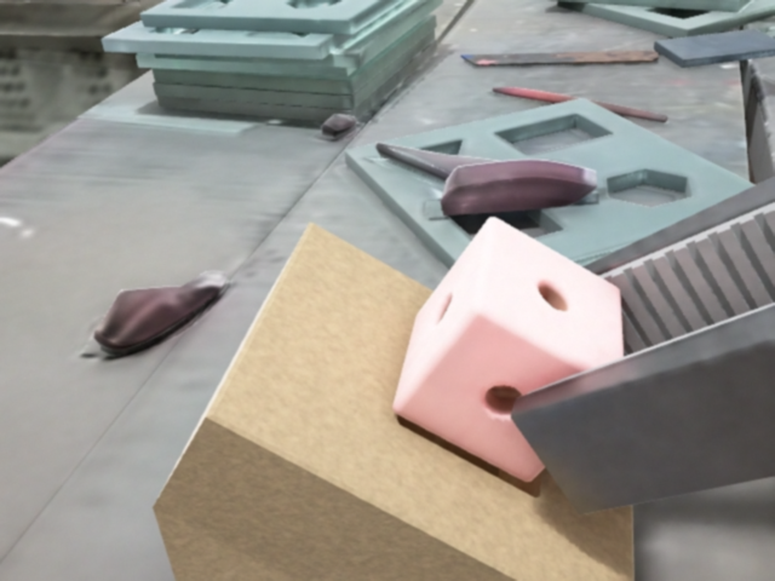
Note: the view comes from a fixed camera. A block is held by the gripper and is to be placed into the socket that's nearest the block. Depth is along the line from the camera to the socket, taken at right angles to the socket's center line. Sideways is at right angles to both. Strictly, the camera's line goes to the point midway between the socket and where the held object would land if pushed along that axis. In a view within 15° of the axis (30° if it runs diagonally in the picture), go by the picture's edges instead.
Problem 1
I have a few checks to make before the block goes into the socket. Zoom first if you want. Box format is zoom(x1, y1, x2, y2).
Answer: zoom(270, 230, 620, 580)
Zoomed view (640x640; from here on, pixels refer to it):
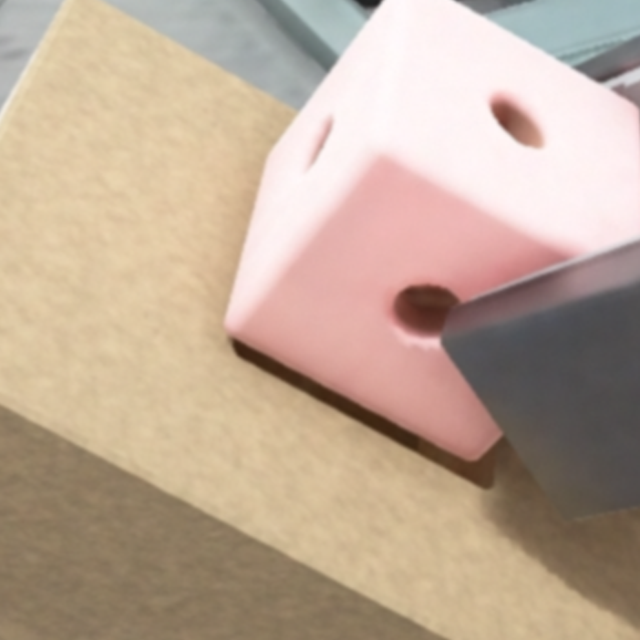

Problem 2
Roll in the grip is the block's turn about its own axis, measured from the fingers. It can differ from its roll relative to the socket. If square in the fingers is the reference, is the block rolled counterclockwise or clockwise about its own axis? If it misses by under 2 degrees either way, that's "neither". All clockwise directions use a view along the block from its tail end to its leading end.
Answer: counterclockwise

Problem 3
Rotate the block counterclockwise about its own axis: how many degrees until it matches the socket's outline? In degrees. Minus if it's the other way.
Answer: -1.1

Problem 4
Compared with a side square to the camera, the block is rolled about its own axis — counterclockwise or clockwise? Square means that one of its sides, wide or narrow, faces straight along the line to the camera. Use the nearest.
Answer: counterclockwise
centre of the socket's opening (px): [381, 320]
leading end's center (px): [363, 304]
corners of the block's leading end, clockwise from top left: [265, 156], [486, 278], [472, 470], [217, 335]
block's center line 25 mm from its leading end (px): [496, 150]
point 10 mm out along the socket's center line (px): [432, 263]
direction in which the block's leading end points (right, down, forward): [-0.46, 0.67, 0.58]
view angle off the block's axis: 52.3 degrees
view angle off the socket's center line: 51.7 degrees

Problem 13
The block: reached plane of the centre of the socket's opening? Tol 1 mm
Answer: yes
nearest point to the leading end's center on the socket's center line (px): [382, 319]
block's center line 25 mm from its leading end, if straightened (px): [495, 151]
